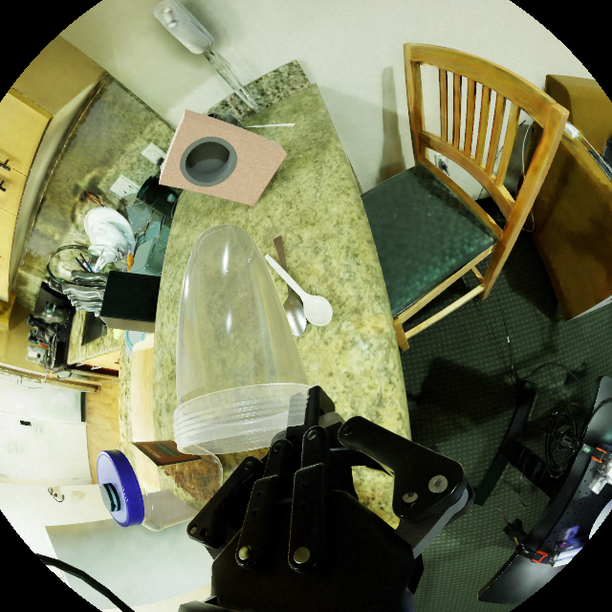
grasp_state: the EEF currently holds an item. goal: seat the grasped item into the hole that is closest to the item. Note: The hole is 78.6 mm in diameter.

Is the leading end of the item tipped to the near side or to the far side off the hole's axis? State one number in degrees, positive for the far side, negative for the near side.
+6

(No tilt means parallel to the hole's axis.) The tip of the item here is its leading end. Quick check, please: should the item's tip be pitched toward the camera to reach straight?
Yes

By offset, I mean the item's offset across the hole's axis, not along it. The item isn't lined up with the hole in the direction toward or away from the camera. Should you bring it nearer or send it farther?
Farther

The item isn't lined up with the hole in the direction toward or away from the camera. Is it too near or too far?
Too near

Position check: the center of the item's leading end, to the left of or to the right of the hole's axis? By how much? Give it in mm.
Right, 0.6 mm

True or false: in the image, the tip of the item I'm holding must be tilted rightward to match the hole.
False

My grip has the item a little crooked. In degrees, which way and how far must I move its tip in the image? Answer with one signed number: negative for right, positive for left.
5°

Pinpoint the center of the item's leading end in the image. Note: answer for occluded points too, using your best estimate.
[224, 248]

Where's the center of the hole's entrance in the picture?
[208, 162]

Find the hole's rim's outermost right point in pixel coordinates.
[231, 158]

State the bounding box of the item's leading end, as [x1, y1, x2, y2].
[193, 223, 253, 270]

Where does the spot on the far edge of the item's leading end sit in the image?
[228, 269]

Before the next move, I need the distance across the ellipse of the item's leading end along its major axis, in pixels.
60 px

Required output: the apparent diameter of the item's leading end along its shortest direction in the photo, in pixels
46 px

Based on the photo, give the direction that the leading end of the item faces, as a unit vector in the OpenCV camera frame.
[-0.27, -0.79, 0.55]

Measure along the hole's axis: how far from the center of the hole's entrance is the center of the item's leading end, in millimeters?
Hard to tell at this size: about 183 to 230 mm. A closer look would help.

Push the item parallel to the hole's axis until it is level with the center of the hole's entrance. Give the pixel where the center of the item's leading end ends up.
[208, 160]
